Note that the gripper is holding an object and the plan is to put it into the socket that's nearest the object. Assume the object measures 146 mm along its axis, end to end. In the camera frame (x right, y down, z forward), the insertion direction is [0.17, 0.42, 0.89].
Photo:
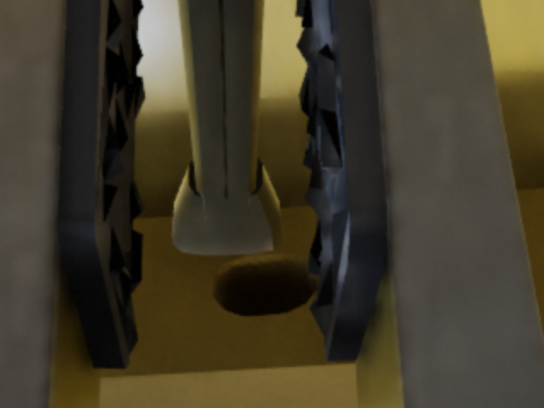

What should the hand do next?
Swing the object's back end 11° left and 10° toward the camera, pivoting on its leading end. Move the object 2.7 mm right and 3.9 mm away from the camera. Then slide it straight in.
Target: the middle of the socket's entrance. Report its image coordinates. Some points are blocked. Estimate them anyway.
(264, 284)
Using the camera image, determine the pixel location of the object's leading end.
(227, 241)
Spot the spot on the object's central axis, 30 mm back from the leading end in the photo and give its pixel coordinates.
(223, 68)
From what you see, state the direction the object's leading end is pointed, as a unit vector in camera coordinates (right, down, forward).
[0.04, 0.61, 0.79]
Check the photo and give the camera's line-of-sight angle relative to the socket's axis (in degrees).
23°
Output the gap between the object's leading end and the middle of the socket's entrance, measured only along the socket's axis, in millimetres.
25.9 mm
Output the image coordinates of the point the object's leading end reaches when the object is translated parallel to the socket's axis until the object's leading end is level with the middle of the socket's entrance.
(254, 316)
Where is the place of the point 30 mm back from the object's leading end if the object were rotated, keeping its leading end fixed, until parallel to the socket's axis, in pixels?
(183, 122)
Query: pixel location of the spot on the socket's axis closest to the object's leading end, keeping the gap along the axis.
(238, 206)
